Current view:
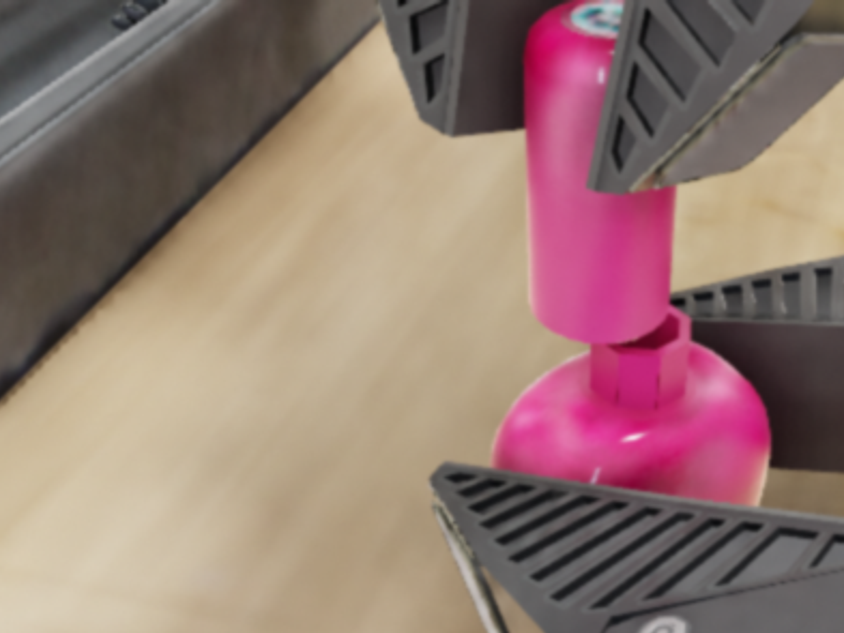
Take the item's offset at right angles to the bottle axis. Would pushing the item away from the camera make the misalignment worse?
Yes

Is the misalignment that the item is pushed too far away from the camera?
Yes

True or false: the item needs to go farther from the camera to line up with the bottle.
False

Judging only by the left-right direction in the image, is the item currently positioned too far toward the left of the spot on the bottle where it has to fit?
Yes
